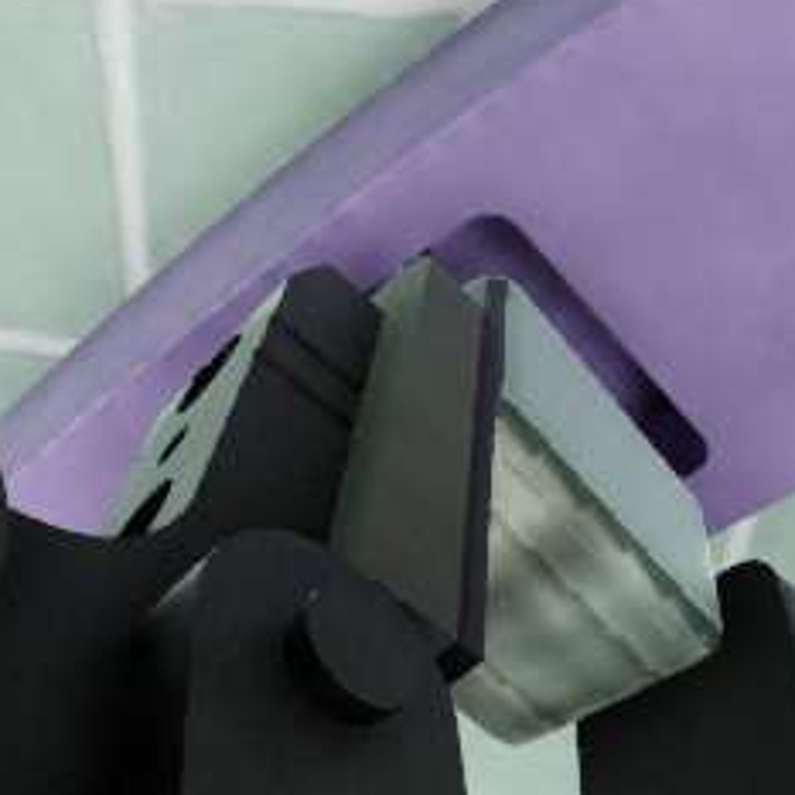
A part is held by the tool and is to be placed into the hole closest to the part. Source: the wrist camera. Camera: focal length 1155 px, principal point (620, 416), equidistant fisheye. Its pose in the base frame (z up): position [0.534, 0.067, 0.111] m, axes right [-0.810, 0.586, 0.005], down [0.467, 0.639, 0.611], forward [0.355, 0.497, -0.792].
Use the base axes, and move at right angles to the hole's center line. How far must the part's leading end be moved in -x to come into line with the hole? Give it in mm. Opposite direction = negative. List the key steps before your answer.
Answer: Move right ≈ -0.3 mm, along [-0.71, 0.70, 0.00]
Move away from the camera ≈ -2.0 mm, along [0.70, 0.71, 0.00]
x: -0.3 × -0.71 + -2.0 × 0.7 = -1.2 mm
Final answer: 1.2

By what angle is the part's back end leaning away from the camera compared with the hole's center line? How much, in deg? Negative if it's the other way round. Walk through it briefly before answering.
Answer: Leading end at (505, 451)
10 mm back along its center line: (503, 526)
If it were straight, that would be at (496, 531)
The difference has a component of 5.3 px towards the camera
At about 9.1 px/mm, that's 5.3 / 9.1 = 0.6 mm
Its back end leans asin(0.6 / 10) = 3° that way, so its leading end points away from the camera
Final answer: -3

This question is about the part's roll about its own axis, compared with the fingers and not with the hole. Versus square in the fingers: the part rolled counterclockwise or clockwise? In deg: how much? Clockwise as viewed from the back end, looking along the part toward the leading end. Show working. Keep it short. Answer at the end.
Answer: Across its leading end, its midline runs from (407, 510) to (611, 388)
Square in the fingers, that would run from (419, 520) to (599, 376)
So it's rolled about 8° clockwise
Final answer: clockwise, 8 degrees

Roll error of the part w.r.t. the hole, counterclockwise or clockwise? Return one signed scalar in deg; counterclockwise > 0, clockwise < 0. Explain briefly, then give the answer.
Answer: Across its leading end, its midline runs from (407, 510) to (611, 388)
Matched to the hole, that would run from (410, 512) to (608, 384)
So it's rolled about 2° clockwise
Final answer: -2

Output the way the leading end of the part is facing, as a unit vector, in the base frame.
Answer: [0.08, 0.01, -1.00]

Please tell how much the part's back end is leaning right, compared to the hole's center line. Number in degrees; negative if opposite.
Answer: 3

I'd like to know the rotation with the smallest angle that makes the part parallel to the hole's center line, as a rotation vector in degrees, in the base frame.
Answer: [0, 4, 0]

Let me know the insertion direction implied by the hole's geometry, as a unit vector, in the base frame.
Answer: [0.00, 0.00, -1.00]

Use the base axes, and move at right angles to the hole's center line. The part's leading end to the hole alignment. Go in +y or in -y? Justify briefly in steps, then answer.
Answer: Move right ≈ -0.3 mm, along [-0.71, 0.70, 0.00]
Move away from the camera ≈ -2.0 mm, along [0.70, 0.71, 0.00]
y: -0.3 × 0.7 + -2.0 × 0.71 = -1.6 mm
Final answer: -y

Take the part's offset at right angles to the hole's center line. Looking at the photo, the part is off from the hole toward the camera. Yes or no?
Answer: No

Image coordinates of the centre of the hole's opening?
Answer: (507, 405)

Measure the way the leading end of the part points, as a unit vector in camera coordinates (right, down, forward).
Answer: [-0.06, -0.57, 0.82]

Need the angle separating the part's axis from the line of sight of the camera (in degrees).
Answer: 36 degrees

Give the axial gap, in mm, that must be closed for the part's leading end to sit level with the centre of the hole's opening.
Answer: 4.0 mm

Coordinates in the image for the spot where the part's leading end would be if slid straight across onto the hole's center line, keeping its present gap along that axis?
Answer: (504, 433)

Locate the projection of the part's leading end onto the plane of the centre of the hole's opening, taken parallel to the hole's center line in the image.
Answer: (508, 423)

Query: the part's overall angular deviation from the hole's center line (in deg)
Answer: 4 degrees
